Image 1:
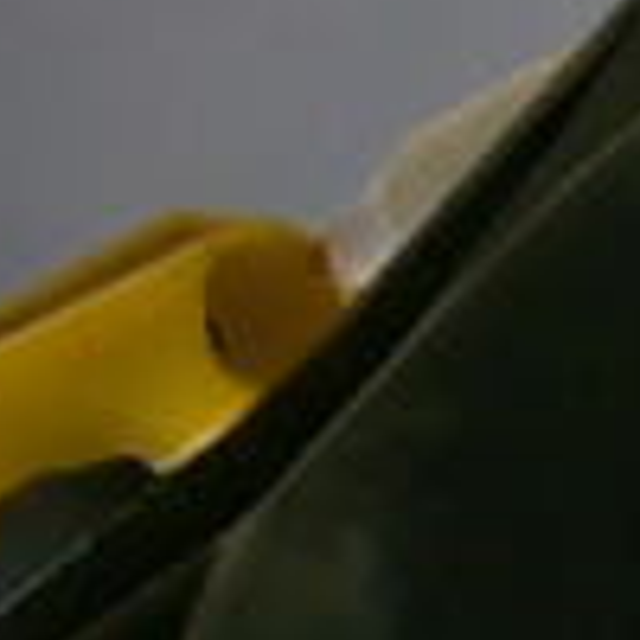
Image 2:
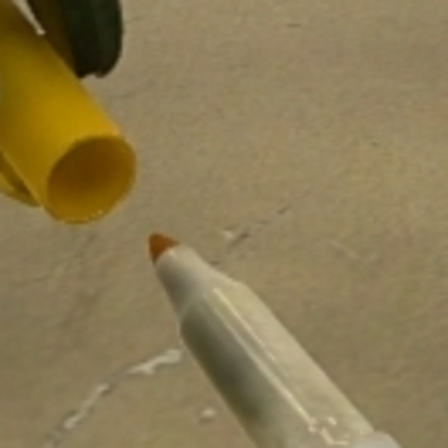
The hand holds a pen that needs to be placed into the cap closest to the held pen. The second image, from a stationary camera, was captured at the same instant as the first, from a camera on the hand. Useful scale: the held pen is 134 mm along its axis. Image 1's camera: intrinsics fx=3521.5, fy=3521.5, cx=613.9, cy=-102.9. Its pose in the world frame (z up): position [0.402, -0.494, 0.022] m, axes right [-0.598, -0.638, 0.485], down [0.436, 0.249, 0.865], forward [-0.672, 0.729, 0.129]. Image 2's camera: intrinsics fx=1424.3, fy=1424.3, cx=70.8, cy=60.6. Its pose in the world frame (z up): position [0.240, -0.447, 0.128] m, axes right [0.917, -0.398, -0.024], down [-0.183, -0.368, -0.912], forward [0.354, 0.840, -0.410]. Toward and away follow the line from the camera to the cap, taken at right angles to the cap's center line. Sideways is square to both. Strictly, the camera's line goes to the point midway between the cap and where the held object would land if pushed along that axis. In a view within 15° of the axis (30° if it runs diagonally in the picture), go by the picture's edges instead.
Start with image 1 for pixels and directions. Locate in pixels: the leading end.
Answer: (313, 270)

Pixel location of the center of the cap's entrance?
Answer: (274, 310)

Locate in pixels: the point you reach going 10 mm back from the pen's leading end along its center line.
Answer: (414, 219)

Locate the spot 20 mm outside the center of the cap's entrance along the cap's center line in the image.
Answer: (469, 212)

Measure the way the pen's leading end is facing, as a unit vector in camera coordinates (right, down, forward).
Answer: [-0.58, 0.34, 0.74]

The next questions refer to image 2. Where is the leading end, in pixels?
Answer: (153, 236)

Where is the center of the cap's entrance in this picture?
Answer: (89, 179)

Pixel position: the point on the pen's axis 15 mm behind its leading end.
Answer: (228, 332)

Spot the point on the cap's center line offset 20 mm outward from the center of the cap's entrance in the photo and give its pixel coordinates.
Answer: (181, 298)

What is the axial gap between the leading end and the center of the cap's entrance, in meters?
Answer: 0.0092

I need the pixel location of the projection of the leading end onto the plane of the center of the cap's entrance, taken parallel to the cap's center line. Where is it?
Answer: (113, 185)

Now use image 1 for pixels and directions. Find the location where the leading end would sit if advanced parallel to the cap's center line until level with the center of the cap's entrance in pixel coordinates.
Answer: (228, 314)

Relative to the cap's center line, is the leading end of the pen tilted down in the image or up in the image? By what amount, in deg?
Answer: 0°

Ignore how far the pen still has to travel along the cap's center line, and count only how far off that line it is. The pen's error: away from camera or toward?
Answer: Toward the camera.

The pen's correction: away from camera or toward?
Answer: Away from the camera.
